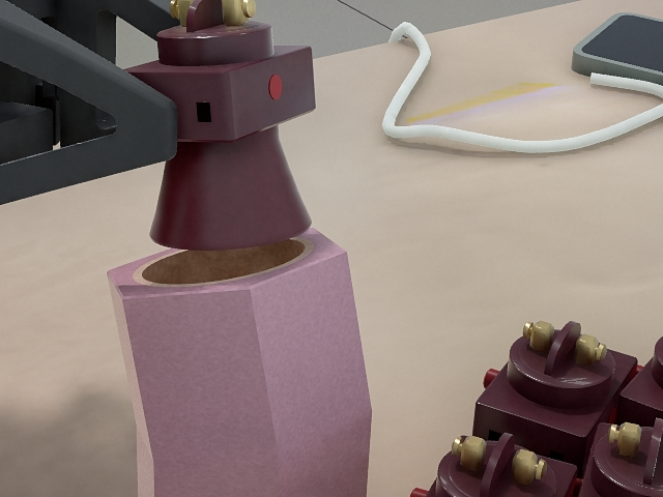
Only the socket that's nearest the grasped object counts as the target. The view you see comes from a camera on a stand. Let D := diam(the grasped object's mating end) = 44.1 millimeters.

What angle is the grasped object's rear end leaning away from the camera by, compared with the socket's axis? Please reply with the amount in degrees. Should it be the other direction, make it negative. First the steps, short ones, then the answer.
If it were straight, the grasped object would be seen about 78° from end-on
It's seen about 77° from end-on
Its rear end leans 78 - 77 = 1° closer to the camera, so its leading end points farther from the camera
=> -1

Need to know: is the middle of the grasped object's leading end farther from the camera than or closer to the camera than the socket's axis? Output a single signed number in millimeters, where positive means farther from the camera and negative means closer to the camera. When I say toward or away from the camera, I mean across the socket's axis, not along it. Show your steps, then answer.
Leading end at [231, 229], socket at [223, 260]
Gap along the axis ≈ 7.6 mm
Pushed straight in, it lands at [235, 256]
Its miss has a component of 1.3 px farther from the camera
Scale that way ≈ 0.82 px/mm
Offset = 1.3 / 0.82 = 1.6 mm
=> 1.6

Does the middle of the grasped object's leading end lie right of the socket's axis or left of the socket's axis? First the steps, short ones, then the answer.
Leading end at [231, 229], socket at [223, 260]
Gap along the axis ≈ 7.6 mm
Pushed straight in, it lands at [235, 256]
Its miss has a component of 12.6 px right
Scale that way ≈ 3.68 px/mm
Offset = 12.6 / 3.68 = 3.4 mm
=> right

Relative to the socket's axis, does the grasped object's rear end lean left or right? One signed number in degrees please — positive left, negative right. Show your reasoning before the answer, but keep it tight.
Leading end at [231, 229]
50 mm back along its center line: [215, 45]
If it were straight, that would be at [199, 47]
The difference has a component of 16.2 px right
At about 3.8 px/mm, that's 16.2 / 3.8 = 4.3 mm
Its rear end leans asin(4.3 / 50) = 5° that way, so its leading end points left
=> -5
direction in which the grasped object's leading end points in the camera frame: [0.07, 0.97, 0.25]
